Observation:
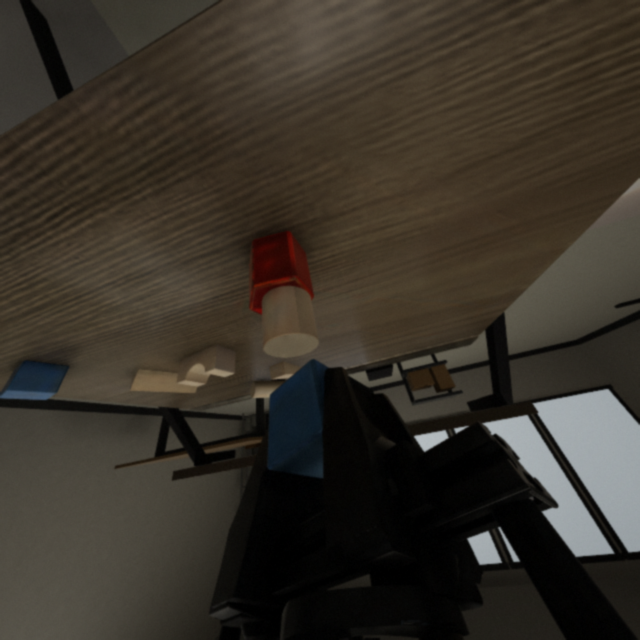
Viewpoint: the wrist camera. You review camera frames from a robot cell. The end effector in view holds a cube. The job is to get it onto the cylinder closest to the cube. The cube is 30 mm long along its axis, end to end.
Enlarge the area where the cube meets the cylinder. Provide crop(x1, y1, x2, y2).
crop(210, 280, 420, 490)
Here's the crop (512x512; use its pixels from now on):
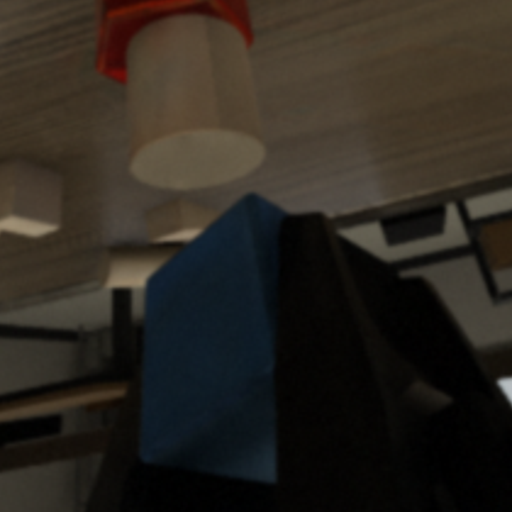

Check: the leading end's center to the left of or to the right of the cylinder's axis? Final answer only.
Right

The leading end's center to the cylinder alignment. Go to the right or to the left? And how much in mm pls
Left, 8 mm

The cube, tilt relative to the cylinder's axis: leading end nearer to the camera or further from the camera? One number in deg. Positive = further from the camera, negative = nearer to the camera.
24
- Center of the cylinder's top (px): (199, 164)
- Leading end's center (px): (250, 262)
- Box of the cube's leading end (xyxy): [142, 186, 352, 321]
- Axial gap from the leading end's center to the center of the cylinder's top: 22 mm
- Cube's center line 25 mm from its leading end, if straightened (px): (272, 414)
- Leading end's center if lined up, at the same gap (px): (210, 269)
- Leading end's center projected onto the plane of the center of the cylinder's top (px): (235, 158)
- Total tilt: 24°
